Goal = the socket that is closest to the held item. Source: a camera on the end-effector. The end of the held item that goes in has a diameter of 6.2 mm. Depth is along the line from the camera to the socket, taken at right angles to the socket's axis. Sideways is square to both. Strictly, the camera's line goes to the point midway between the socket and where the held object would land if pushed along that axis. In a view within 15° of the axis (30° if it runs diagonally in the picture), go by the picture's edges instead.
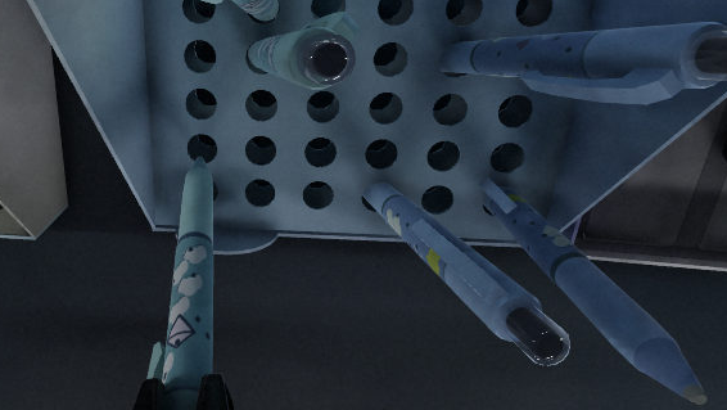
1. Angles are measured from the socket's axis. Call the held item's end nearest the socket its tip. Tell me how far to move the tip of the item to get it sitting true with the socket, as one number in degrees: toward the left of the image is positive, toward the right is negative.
-13°

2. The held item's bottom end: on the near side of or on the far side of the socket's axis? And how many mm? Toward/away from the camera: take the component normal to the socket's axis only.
Far side, 2 mm

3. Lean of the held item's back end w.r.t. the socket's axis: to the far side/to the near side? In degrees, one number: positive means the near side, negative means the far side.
-7

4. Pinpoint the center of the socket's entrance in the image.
[202, 148]

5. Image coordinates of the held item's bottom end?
[200, 158]

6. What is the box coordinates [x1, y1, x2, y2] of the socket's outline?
[186, 134, 217, 163]

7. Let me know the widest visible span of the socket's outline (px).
31 px

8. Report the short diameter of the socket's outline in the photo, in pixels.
29 px

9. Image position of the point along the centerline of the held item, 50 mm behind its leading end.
[194, 245]

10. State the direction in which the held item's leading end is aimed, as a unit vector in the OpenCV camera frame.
[-0.03, -0.55, 0.84]

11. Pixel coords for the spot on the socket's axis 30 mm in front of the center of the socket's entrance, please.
[185, 176]

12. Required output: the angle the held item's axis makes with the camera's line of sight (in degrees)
31°

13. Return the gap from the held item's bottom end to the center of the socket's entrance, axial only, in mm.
5 mm

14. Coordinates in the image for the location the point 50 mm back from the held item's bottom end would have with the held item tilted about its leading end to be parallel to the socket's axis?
[168, 214]

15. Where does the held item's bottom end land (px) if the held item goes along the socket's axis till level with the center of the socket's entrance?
[202, 154]
